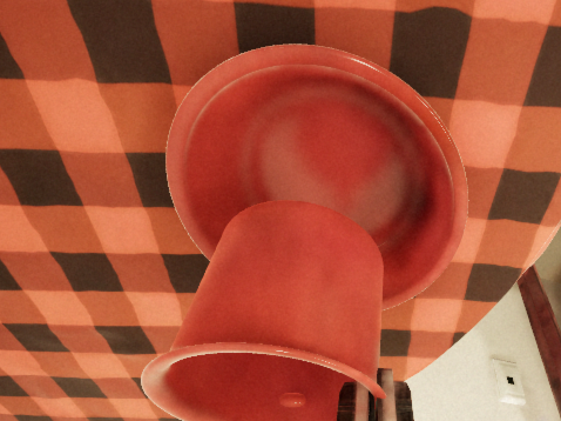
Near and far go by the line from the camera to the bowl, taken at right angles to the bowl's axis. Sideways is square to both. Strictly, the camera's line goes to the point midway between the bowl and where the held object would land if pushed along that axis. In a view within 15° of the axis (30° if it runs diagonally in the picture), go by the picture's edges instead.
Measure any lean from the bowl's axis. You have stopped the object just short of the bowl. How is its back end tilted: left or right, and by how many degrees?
Right, 2°
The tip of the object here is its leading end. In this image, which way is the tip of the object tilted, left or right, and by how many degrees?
Left, 2 degrees
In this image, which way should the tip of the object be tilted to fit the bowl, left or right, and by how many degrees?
Right, 2 degrees
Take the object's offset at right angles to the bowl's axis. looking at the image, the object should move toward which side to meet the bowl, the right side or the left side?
the right side
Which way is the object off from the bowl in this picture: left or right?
left
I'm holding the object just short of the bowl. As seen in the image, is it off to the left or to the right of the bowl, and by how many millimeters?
To the left, 2.5 mm
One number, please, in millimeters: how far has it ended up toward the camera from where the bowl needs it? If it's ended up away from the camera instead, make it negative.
-8.7 mm
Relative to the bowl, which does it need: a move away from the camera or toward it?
toward
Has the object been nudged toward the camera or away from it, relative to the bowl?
Away from it
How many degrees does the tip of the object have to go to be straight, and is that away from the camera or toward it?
9°, away from the camera
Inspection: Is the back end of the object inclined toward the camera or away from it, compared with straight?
The back end is inclined 9° away from the camera.
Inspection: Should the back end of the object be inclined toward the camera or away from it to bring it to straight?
The back end should be inclined 9° toward the camera.
